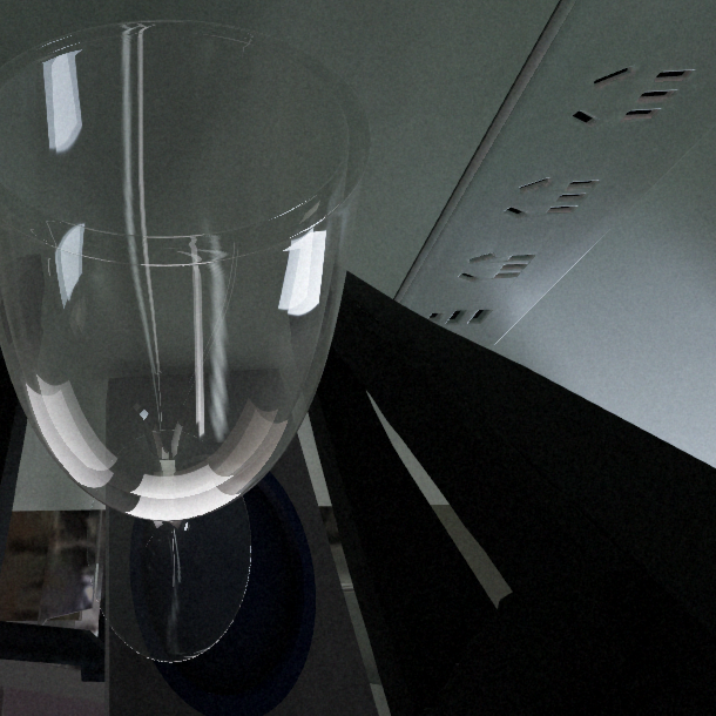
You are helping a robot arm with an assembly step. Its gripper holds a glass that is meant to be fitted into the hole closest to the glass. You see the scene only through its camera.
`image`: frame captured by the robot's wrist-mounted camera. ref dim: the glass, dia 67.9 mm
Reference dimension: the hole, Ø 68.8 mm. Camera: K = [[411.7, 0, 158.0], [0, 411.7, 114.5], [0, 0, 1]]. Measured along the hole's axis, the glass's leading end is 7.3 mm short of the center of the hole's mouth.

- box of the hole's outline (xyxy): [141, 454, 303, 697]
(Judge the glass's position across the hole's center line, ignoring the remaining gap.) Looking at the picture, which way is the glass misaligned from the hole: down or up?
Up
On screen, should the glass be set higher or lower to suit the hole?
lower
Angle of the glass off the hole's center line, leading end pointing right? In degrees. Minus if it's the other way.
8
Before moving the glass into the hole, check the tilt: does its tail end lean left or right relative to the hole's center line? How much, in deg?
left, 8°
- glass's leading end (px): (168, 528)
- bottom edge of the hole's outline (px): (234, 698)
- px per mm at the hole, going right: 2.3
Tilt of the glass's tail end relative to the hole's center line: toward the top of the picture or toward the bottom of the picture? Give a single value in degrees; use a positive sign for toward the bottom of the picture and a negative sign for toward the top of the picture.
-5
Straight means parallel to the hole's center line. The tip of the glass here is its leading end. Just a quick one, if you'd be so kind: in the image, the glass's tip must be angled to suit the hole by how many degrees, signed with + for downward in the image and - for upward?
-5°
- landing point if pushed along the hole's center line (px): (166, 531)
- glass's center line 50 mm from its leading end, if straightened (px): (189, 506)
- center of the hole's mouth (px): (222, 557)
